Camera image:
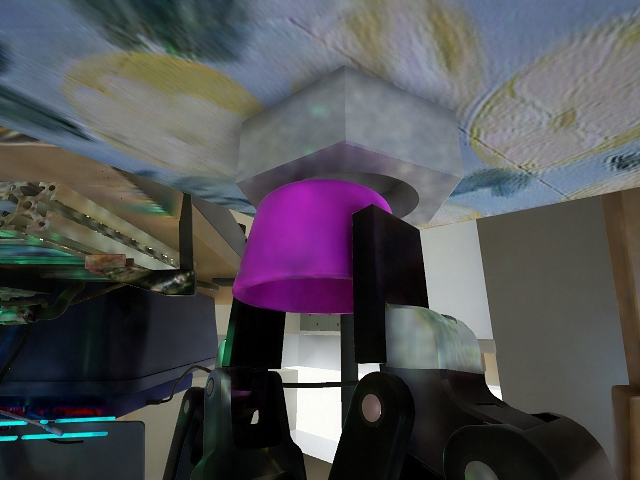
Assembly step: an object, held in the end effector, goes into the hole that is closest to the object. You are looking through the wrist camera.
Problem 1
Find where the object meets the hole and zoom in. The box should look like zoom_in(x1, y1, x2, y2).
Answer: zoom_in(100, 10, 460, 370)
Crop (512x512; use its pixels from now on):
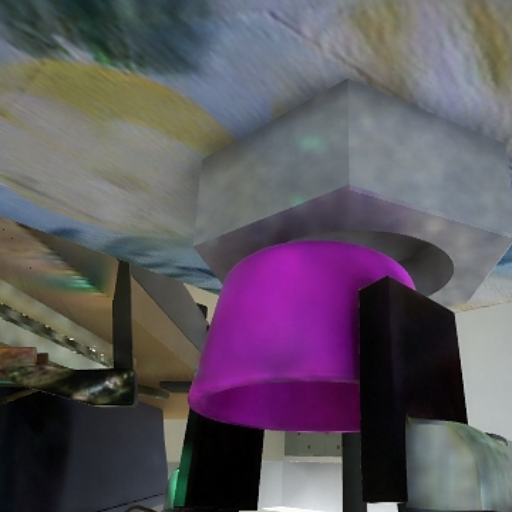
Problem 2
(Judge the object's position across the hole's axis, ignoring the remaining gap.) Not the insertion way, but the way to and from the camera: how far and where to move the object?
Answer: 13.0 mm farther from the camera
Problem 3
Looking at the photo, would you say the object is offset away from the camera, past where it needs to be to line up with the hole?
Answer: No
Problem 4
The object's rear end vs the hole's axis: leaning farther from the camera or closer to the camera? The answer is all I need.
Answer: Closer
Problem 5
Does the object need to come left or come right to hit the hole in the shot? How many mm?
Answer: Right, 9.1 mm
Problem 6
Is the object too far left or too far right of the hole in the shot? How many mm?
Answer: Left, 9.1 mm
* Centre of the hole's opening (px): [350, 280]
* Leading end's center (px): [318, 285]
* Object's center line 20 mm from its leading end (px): [317, 356]
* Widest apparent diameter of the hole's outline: 202 px
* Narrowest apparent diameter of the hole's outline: 81 px
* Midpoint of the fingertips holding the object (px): [303, 329]
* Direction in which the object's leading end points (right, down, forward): [0.02, -0.92, 0.39]
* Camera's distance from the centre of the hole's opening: 13.0 cm
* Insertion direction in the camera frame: [0.01, -0.96, 0.29]
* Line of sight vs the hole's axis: 67 degrees
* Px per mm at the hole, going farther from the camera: 1.3
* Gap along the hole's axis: 7.1 mm
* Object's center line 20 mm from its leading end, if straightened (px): [317, 358]
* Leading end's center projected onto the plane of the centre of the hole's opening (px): [318, 261]
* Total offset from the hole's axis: 15.9 mm
